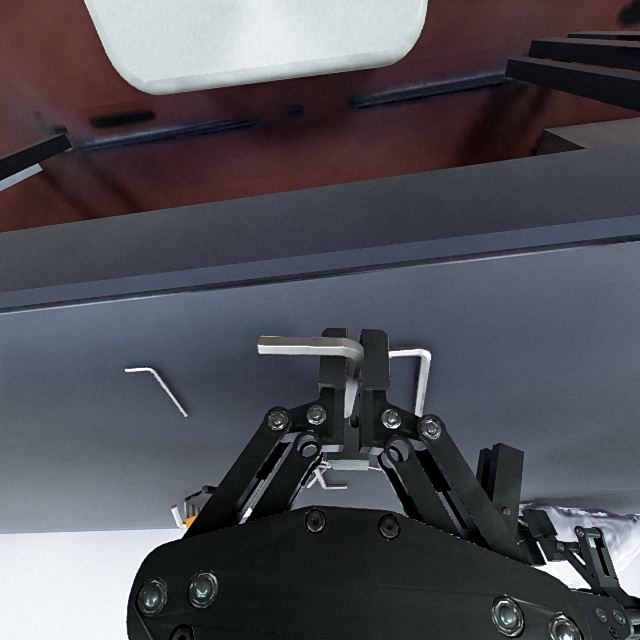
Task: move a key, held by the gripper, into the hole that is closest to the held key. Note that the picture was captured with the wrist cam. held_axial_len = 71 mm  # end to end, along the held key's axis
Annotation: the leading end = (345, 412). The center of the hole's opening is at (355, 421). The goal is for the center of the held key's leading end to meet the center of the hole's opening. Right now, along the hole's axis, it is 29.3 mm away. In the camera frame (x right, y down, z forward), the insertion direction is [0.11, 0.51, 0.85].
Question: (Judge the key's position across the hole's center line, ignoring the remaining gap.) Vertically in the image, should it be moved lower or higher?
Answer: Higher
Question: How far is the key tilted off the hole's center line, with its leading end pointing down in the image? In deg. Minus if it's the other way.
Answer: -1
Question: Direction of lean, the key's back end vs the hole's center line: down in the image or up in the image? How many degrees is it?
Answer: down, 1 deg
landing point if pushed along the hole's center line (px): (348, 427)
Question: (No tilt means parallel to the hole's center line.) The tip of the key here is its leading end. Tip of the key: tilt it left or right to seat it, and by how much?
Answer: Right by 5°
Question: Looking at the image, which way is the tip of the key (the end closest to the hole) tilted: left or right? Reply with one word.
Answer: left
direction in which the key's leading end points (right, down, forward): [0.03, 0.50, 0.86]
